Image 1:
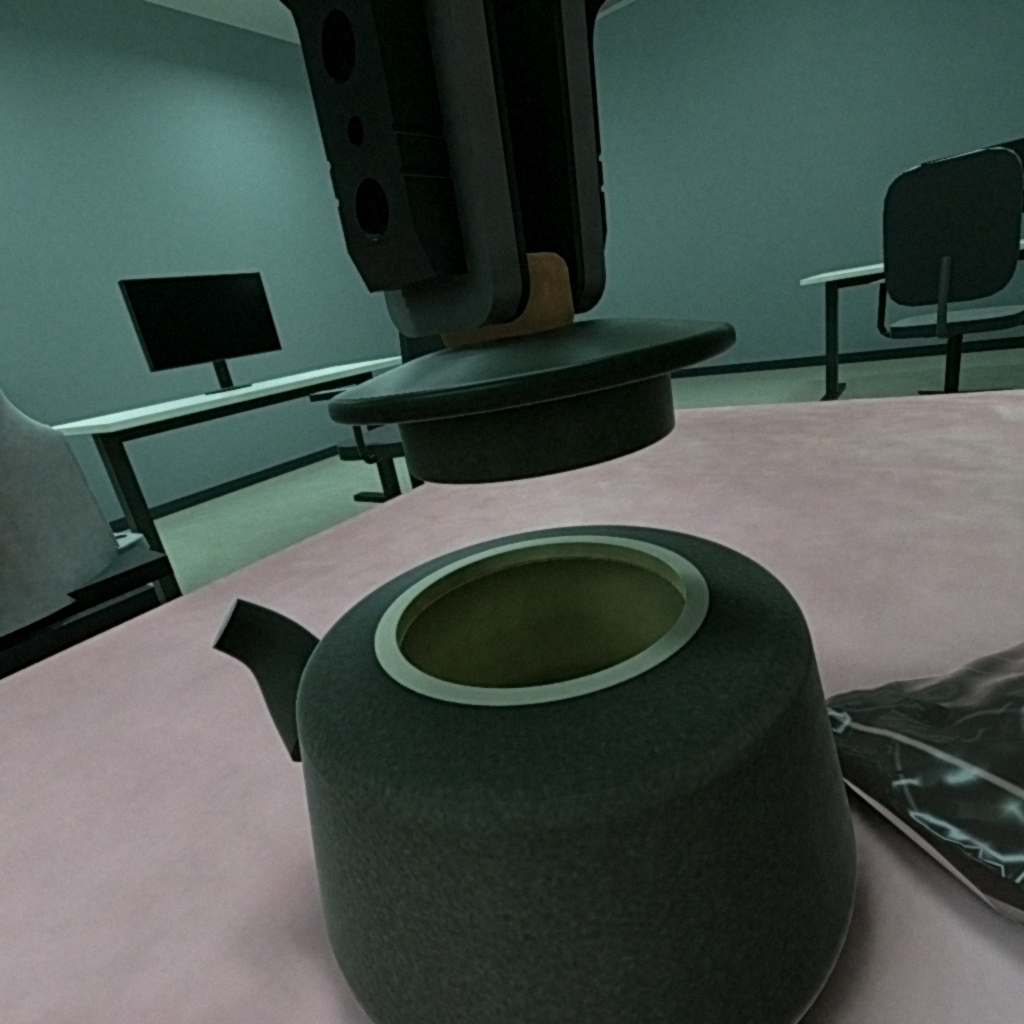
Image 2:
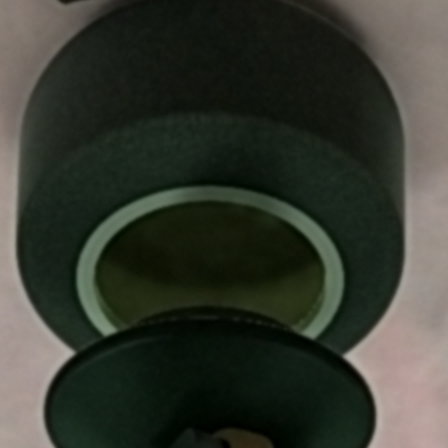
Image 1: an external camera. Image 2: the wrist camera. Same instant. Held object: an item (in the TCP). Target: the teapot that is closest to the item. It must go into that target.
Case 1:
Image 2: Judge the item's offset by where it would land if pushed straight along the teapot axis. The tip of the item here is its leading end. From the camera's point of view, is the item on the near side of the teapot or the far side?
The near side.
